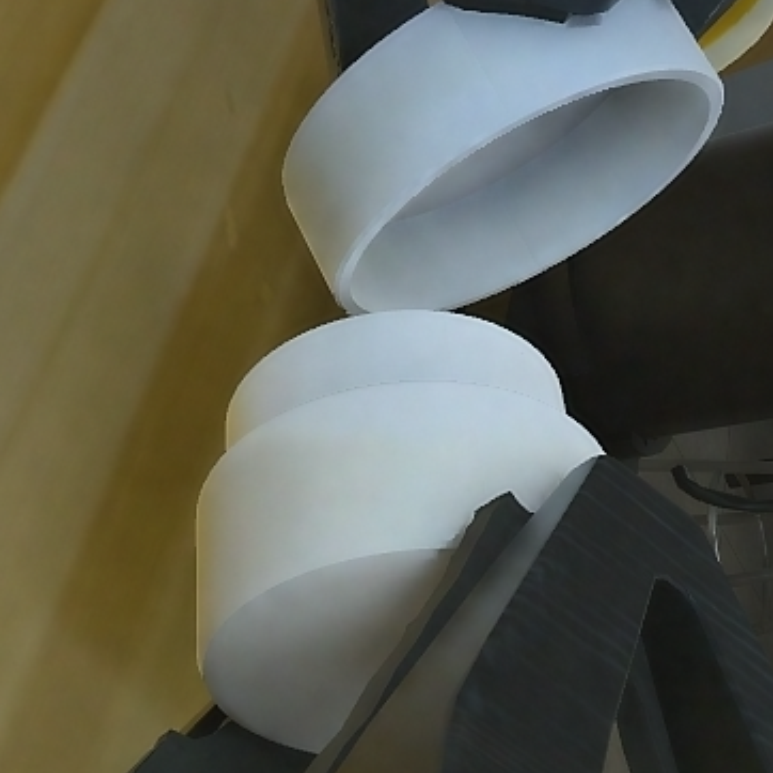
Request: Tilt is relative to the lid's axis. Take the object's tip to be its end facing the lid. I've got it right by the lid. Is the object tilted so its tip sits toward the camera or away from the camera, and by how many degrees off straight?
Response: Tip away from the camera, 26°

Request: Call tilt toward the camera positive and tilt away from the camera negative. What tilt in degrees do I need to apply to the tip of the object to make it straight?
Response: +26°

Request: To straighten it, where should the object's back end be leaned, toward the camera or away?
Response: It should be leaned away from the camera.

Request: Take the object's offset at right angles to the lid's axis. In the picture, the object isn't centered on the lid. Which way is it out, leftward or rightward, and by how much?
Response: Leftward, 18 mm

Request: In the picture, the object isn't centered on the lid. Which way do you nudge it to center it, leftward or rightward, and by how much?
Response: Rightward, 18 mm

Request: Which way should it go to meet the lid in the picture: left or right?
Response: Right

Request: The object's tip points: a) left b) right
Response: b

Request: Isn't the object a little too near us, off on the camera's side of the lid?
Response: No

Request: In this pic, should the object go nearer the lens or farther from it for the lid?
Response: Nearer

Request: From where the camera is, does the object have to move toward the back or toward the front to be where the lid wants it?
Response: front
